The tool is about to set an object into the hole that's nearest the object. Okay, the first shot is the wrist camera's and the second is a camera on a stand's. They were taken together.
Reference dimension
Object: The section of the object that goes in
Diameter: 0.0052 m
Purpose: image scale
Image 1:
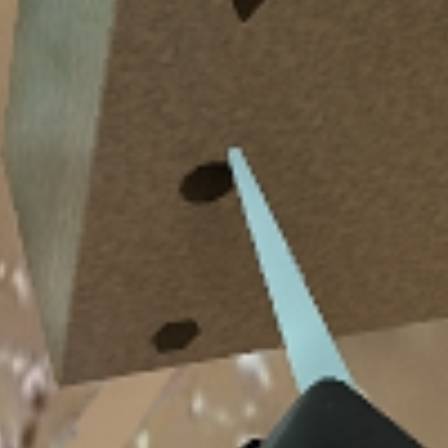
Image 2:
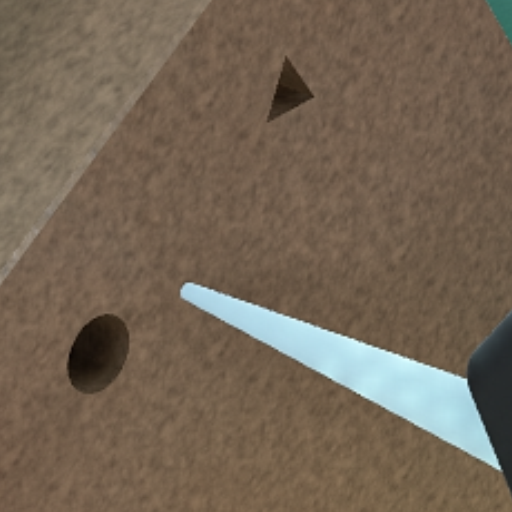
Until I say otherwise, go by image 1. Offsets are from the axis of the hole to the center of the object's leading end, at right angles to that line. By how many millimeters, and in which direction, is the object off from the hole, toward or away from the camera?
7.1 mm toward the camera
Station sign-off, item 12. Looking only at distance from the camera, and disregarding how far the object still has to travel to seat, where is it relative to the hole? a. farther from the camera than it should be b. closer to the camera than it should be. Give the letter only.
b
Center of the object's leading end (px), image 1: (234, 152)
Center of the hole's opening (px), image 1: (208, 183)
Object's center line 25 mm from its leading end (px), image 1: (312, 354)
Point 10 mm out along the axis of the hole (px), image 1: (235, 256)
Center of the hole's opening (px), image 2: (98, 354)
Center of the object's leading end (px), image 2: (187, 290)
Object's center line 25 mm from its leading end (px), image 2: (427, 397)
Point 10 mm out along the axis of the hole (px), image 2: (187, 396)
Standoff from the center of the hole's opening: 3.0 mm
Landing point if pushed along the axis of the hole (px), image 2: (160, 279)
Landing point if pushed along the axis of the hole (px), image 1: (226, 131)
